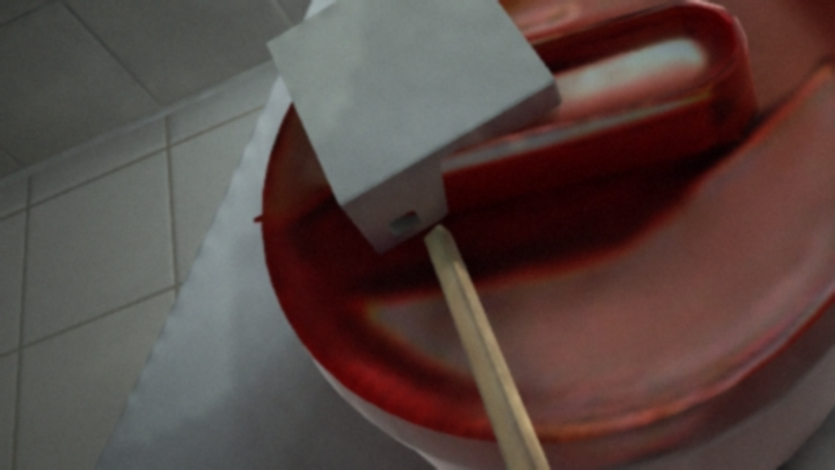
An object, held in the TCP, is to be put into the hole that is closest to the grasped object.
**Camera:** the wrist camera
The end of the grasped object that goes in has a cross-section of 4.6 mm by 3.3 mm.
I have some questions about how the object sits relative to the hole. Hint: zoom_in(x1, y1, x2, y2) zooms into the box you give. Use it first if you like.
zoom_in(310, 150, 520, 360)
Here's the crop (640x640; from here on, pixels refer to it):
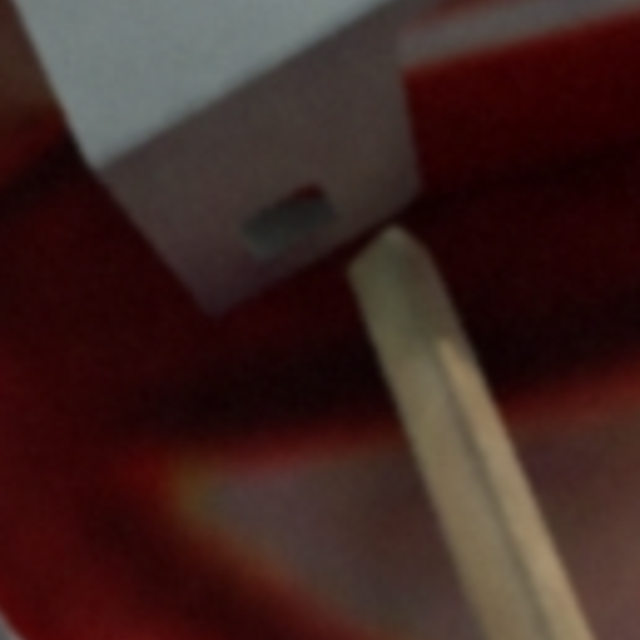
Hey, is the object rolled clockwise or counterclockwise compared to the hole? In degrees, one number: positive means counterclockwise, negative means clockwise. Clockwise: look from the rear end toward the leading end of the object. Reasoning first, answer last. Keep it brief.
Across its leading end, its midline runs from (361, 285) to (411, 237)
Matched to the hole, that would run from (355, 278) to (417, 244)
So it's rolled about 18° counterclockwise
Answer: 18
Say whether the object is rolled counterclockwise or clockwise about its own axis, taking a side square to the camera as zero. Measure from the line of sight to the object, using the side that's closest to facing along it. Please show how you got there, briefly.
Across its leading end, its midline runs from (361, 285) to (411, 237)
Square to the camera, that would run from (353, 274) to (419, 248)
So it's rolled about 26° counterclockwise
Answer: Counterclockwise
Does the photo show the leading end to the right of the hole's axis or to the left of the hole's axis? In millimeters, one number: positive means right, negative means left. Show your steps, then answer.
Leading end at (386, 261), hole at (287, 222)
Gap along the axis ≈ 3.2 mm
Pushed straight in, it lands at (367, 224)
Its miss has a component of 69.6 px right
Scale that way ≈ 16.1 px/mm
Offset = 69.6 / 16.1 = 4.3 mm
Answer: 4.3
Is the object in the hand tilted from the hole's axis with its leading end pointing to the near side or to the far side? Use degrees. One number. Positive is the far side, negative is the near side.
23
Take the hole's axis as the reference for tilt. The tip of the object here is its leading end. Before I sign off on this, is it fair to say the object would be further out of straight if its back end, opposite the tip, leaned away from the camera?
No
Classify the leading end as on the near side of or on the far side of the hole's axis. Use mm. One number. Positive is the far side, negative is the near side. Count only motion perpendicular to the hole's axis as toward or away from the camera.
4.0
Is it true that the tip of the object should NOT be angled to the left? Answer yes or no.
no
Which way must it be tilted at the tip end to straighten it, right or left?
left
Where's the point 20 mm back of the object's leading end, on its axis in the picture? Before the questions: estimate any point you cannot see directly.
(457, 439)
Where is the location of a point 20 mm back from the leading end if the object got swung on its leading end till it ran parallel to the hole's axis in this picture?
(518, 512)
